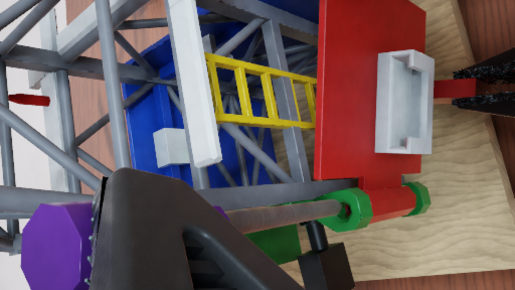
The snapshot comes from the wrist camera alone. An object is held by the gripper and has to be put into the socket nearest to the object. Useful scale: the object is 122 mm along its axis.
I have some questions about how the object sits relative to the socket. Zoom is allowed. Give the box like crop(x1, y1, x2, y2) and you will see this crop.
crop(280, 150, 390, 260)
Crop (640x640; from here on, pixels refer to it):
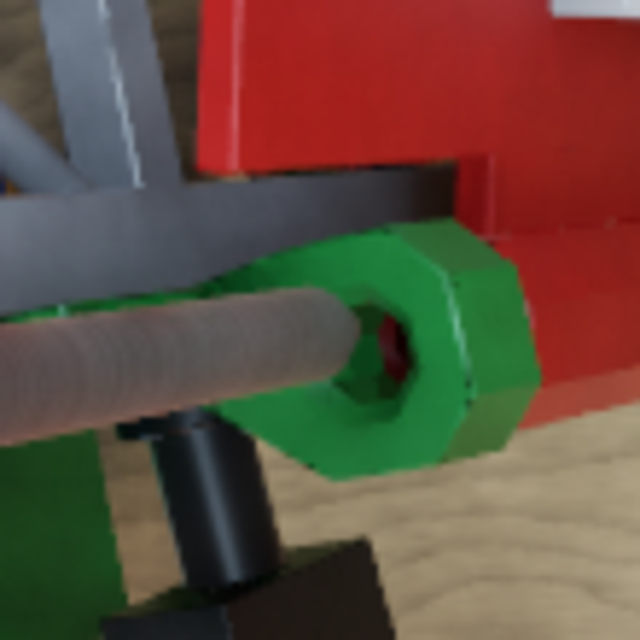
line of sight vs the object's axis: 22 degrees
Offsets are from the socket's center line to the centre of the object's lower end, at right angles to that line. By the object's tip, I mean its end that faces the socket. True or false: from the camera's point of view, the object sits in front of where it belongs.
True
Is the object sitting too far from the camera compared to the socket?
No
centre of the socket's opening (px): (356, 355)
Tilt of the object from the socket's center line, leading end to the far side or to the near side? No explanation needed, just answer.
far side
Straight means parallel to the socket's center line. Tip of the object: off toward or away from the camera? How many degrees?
Away, 10°
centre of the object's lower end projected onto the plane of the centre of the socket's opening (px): (372, 323)
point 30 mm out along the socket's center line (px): (94, 400)
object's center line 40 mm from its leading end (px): (69, 373)
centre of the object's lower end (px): (345, 328)
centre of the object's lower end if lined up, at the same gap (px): (329, 360)
